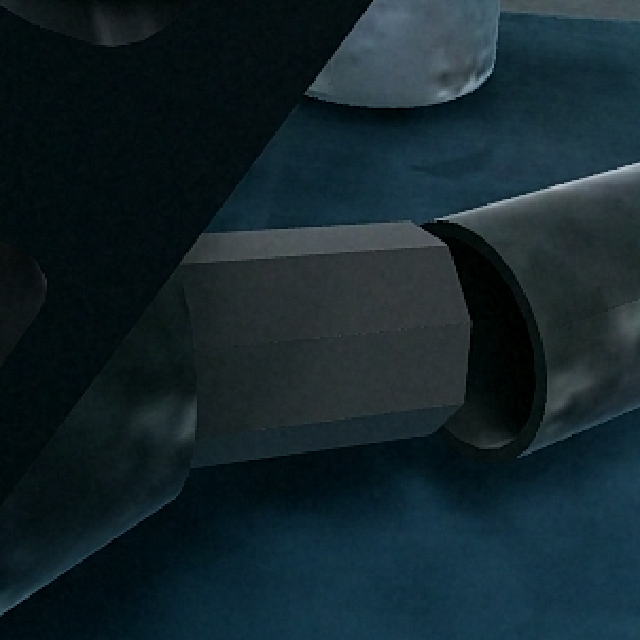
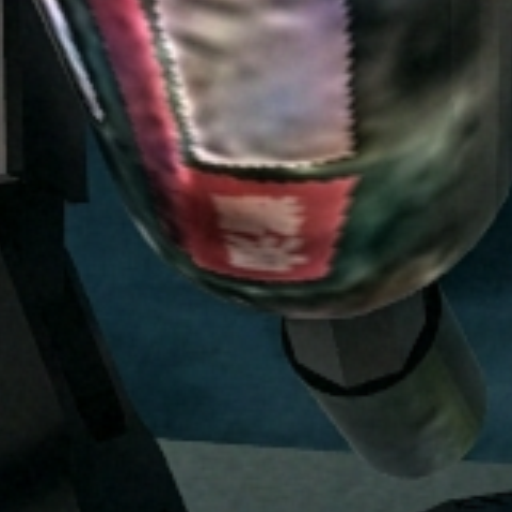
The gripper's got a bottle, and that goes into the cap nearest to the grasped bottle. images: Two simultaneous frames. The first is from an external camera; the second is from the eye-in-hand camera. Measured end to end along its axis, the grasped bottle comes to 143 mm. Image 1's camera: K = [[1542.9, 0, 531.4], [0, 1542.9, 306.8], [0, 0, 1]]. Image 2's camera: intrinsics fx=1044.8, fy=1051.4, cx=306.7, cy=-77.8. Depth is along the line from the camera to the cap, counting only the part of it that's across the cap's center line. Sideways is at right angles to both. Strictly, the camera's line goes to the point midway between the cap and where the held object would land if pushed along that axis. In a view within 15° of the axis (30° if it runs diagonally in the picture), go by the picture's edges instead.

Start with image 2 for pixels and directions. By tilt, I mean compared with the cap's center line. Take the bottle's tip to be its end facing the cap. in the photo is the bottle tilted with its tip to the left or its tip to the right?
left
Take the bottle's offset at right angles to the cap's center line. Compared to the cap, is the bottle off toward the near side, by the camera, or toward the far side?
Toward the near side, 3.4 mm.
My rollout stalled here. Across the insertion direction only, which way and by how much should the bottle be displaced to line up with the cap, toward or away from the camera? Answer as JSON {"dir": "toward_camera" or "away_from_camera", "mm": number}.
{"dir": "away_from_camera", "mm": 3.4}
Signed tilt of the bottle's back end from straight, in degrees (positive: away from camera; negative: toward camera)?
-9°
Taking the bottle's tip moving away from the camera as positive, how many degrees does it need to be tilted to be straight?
-9°
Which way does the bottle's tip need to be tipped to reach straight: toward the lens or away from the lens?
Toward the lens, by 9°.
